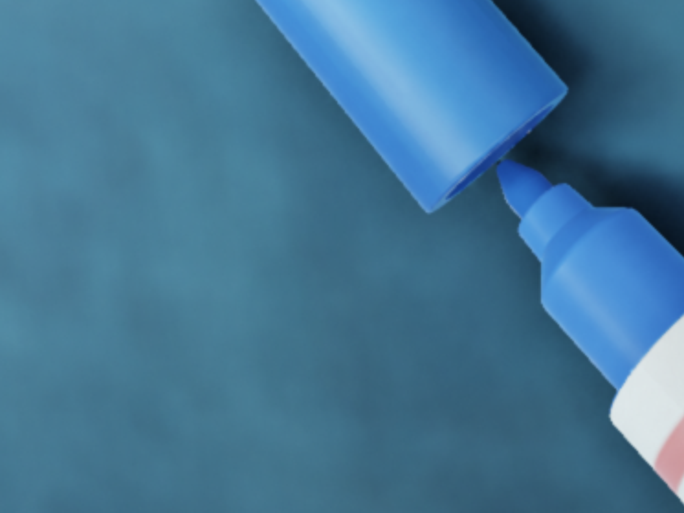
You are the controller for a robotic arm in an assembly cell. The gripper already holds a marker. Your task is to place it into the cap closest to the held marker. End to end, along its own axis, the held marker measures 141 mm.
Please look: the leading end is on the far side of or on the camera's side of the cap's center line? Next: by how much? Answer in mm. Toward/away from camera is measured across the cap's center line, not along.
Hard to tell from this view: probably between 0.0 mm and 14.0 mm to the far side. A closer look or another angle would help.
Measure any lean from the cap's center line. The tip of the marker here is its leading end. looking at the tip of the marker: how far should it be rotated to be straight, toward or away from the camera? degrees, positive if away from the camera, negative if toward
-18°
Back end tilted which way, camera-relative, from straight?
Toward the camera.
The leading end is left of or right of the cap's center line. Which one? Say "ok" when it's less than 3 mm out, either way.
ok
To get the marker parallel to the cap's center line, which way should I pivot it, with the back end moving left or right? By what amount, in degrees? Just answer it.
left, 3°
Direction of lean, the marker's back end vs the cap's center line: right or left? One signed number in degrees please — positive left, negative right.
-3
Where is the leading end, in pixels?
[501, 164]
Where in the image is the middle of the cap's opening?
[499, 152]
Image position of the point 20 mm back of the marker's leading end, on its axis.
[636, 306]
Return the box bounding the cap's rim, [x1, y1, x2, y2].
[447, 106, 551, 198]
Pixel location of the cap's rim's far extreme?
[501, 155]
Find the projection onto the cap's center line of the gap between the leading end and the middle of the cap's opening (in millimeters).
0.8 mm
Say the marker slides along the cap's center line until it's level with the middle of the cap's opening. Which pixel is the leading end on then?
[496, 158]
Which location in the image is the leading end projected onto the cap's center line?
[504, 158]
